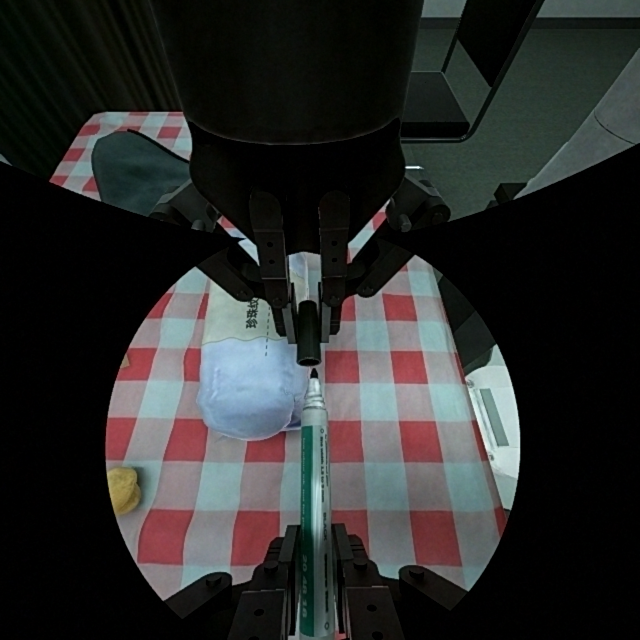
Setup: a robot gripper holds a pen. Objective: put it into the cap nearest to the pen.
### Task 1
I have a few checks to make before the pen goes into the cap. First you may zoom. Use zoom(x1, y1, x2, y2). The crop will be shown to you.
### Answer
zoom(250, 330, 350, 430)
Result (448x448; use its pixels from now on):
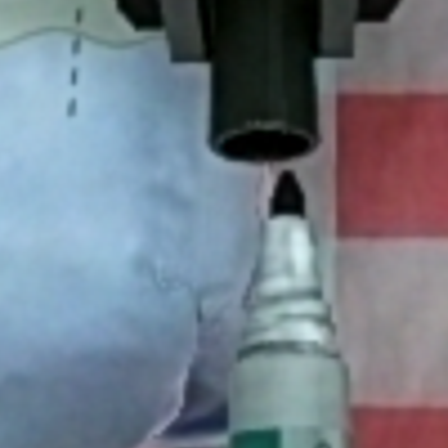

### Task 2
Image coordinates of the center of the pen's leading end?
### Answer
(287, 171)

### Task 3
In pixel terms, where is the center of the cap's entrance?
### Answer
(264, 145)

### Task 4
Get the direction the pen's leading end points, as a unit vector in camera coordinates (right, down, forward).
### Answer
[-0.02, -0.88, 0.48]
